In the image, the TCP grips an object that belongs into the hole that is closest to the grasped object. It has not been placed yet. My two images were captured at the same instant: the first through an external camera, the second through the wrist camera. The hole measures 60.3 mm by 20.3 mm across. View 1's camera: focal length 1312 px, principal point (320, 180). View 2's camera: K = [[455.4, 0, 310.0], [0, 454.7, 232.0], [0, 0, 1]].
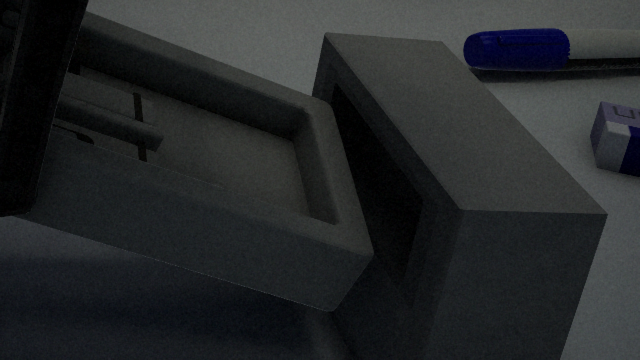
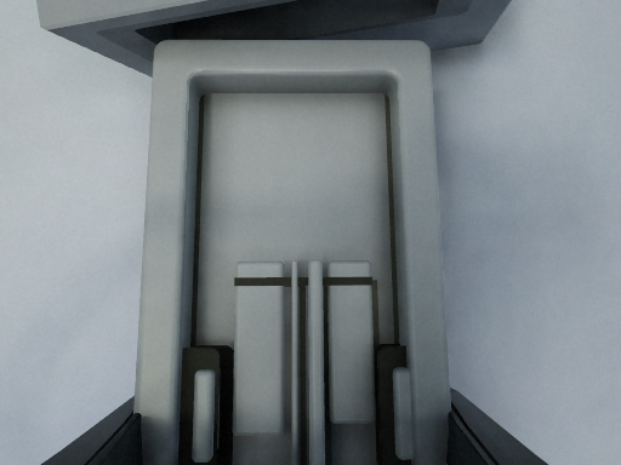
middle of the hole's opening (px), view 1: (366, 175)
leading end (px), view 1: (334, 203)
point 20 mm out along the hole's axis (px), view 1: (283, 172)
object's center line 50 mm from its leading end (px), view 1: (136, 135)
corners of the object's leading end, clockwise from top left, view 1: (333, 103), (378, 257), (336, 315), (298, 157)
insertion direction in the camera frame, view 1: [0.94, 0.03, 0.35]
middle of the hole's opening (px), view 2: (291, 22)
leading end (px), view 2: (293, 60)
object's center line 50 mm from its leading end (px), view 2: (294, 280)
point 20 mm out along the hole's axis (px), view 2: (301, 119)
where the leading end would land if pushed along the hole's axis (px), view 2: (291, 36)
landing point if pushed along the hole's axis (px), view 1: (356, 203)

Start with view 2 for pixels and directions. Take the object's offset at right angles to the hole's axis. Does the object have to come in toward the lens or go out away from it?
in

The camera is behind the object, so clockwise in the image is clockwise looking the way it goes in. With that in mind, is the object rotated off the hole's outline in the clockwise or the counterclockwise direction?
It's rotated off in the clockwise direction.

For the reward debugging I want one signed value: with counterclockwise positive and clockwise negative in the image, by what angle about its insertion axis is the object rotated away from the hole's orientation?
-11°

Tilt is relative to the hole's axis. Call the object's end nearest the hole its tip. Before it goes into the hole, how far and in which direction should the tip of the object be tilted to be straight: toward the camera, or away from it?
15° toward the camera

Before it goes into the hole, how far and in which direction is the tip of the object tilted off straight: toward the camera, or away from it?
15° away from the camera

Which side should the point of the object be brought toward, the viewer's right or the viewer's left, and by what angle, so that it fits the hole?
The viewer's left, 5°

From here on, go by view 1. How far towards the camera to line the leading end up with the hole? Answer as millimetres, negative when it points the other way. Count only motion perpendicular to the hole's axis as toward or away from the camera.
5.4

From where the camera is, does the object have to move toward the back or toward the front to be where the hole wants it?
front
